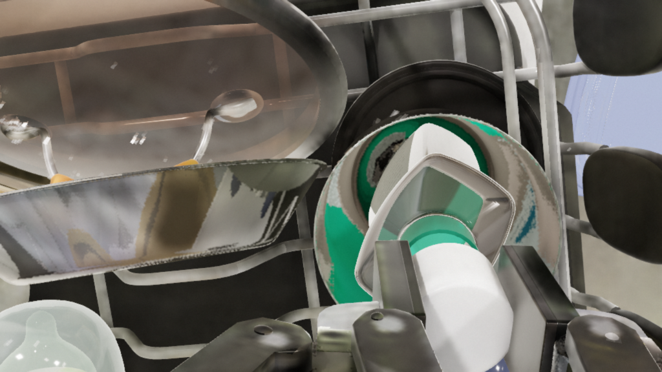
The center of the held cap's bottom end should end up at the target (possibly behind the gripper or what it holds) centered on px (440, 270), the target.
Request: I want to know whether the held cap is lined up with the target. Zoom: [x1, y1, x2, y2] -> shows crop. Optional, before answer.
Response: [340, 200, 510, 370]
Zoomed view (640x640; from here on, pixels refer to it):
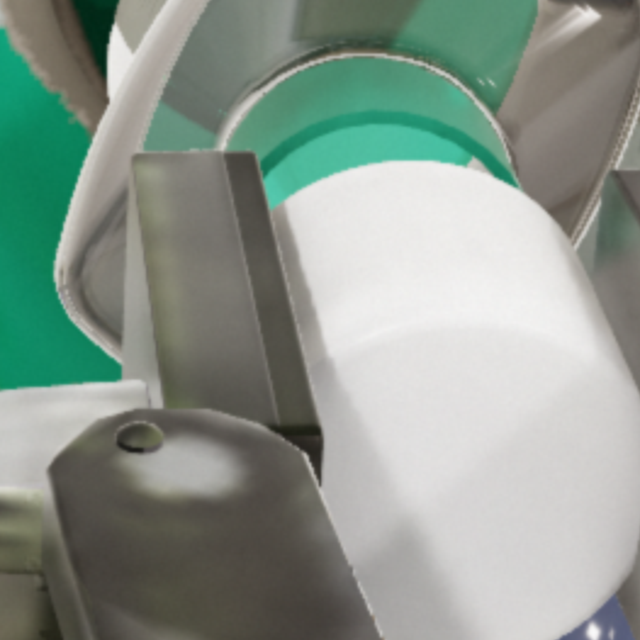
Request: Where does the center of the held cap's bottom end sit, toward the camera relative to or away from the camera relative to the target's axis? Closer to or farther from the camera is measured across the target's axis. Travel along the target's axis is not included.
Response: away
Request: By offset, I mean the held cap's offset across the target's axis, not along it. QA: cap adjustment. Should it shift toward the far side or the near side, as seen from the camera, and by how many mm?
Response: Near side, 1.6 mm
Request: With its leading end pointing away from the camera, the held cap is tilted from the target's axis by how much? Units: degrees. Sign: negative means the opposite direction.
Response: -13
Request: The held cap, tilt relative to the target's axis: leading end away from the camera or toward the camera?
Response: toward
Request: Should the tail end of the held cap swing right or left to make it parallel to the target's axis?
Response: left
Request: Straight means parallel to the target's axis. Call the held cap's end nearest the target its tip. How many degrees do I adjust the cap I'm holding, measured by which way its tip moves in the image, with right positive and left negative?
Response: 3°
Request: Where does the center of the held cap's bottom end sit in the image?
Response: [397, 333]
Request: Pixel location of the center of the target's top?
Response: [379, 266]
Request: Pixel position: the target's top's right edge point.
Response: [539, 235]
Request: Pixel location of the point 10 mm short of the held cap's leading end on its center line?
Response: [426, 422]
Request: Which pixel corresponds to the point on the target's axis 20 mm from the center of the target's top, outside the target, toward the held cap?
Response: [399, 366]
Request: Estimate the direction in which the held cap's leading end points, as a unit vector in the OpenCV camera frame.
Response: [-0.02, -0.38, 0.93]
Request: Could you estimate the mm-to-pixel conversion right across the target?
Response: 16.0
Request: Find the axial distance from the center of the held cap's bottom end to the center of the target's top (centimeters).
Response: 0.91
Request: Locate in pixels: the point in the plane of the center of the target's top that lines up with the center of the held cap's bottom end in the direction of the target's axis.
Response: [388, 289]
